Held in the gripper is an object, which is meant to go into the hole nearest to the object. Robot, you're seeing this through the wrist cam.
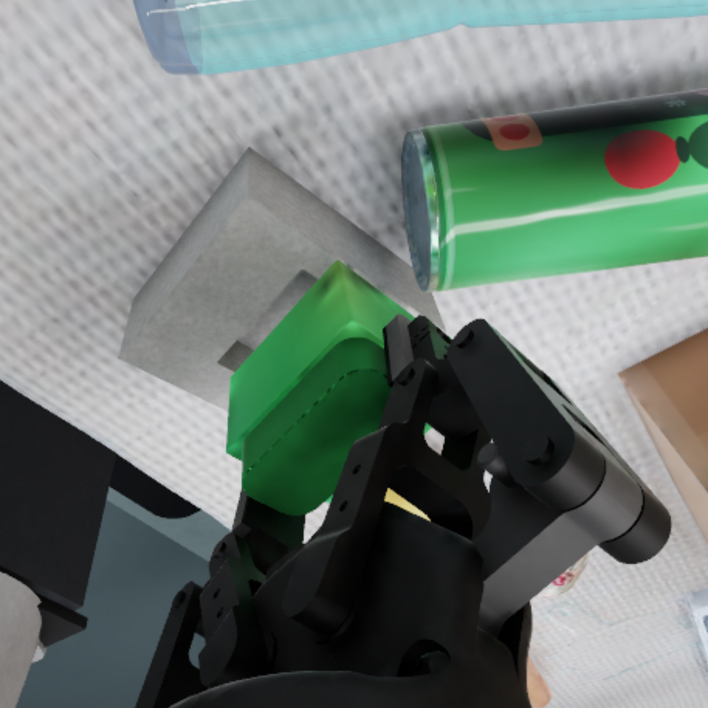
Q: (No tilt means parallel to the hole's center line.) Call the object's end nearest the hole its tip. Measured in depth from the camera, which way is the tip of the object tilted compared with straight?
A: Away from the camera
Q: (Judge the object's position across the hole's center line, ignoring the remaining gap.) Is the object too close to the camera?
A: Yes.
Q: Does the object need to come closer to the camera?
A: No.
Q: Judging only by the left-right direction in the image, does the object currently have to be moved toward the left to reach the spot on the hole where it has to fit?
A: Yes
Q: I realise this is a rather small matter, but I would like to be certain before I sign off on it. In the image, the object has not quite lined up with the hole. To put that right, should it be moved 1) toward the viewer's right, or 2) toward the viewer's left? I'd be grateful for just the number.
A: 2
